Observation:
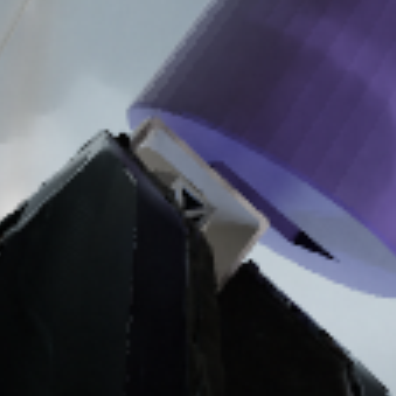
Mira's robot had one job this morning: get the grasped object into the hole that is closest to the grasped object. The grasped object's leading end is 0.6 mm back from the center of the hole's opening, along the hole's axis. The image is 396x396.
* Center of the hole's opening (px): (264, 210)
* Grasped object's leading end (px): (199, 168)
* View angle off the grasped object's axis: 77°
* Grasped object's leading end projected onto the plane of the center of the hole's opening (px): (202, 164)
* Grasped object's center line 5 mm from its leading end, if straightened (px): (178, 197)
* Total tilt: 2°
